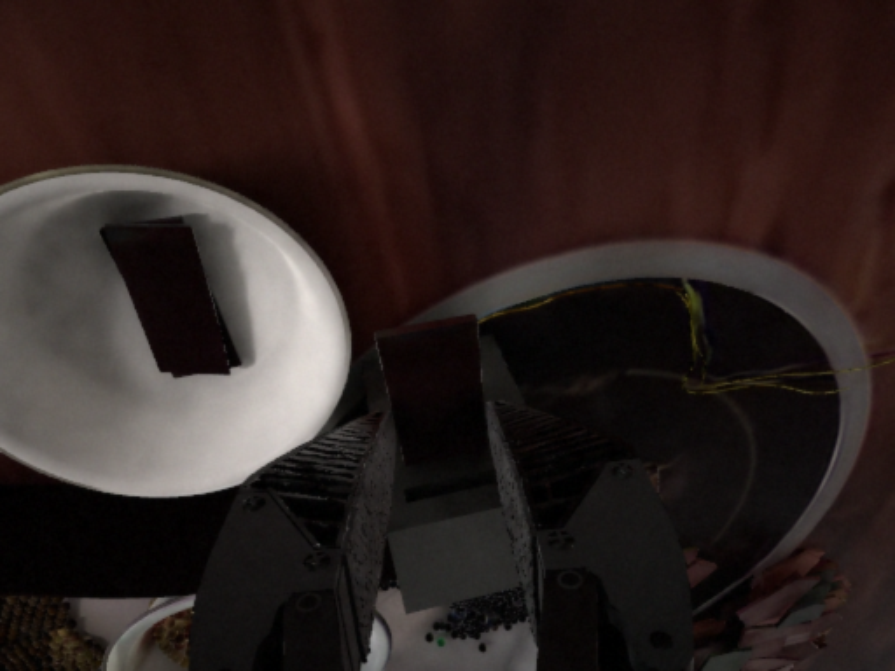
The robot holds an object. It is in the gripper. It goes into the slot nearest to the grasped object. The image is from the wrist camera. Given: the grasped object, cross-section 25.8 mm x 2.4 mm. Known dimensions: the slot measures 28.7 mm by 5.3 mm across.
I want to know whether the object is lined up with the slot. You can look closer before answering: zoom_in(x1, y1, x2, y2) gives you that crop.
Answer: zoom_in(300, 240, 600, 540)
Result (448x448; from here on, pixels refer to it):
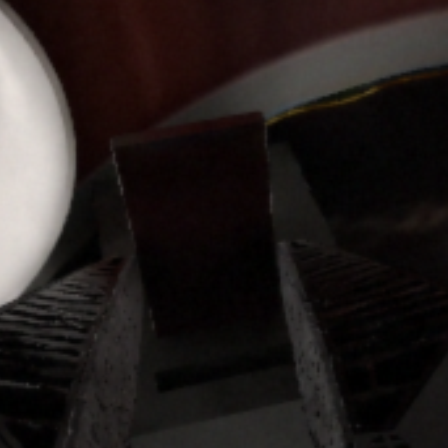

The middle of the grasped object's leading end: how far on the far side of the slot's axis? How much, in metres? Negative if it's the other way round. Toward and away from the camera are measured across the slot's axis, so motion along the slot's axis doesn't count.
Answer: +0.0094

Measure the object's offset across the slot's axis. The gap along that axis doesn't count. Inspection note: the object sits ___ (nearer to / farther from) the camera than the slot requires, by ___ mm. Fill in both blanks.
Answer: Farther from, 9.4 mm

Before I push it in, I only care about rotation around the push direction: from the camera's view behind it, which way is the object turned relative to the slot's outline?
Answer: Clockwise

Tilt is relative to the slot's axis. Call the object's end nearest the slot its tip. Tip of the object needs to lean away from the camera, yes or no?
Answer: No

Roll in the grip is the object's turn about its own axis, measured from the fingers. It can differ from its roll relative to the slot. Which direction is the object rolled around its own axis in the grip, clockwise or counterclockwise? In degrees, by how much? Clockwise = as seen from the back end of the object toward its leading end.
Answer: counterclockwise, 7°
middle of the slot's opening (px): [227, 366]
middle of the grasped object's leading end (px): [217, 323]
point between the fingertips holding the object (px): [209, 267]
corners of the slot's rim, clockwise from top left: [154, 372], [294, 341], [301, 361], [158, 393]
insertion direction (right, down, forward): [0.09, 0.81, 0.58]
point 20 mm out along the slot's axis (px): [218, 294]
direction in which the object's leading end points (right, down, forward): [0.08, 0.71, 0.70]
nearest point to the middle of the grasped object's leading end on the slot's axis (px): [226, 357]
